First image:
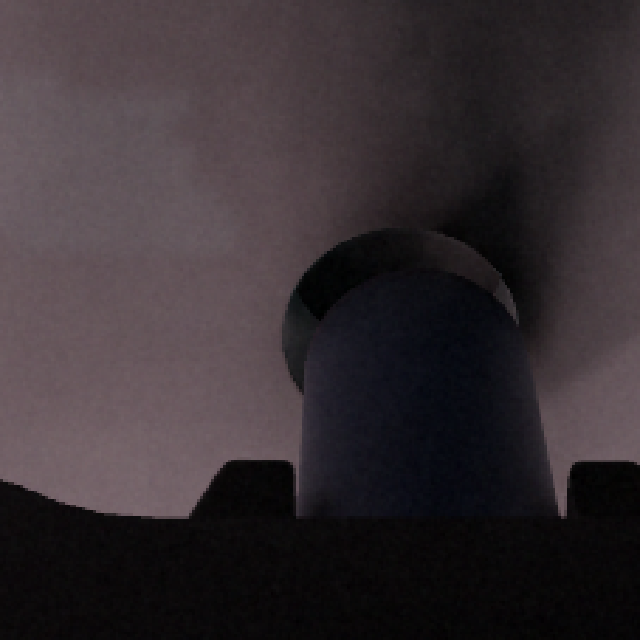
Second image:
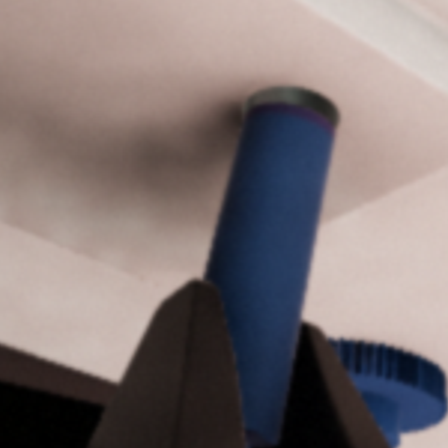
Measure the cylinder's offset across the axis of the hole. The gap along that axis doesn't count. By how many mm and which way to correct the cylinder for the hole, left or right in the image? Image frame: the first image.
1.0 mm left
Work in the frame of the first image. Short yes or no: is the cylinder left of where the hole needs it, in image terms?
No
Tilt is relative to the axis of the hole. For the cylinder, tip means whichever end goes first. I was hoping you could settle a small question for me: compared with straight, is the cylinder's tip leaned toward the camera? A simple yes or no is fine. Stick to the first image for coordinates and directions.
No
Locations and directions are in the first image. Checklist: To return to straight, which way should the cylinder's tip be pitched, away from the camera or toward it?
The tip should be pitched 10° toward the camera.
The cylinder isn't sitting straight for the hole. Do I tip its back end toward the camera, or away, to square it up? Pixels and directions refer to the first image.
Away
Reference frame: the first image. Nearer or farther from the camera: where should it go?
nearer
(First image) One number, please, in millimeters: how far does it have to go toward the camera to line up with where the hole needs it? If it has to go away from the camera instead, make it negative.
+1.6 mm
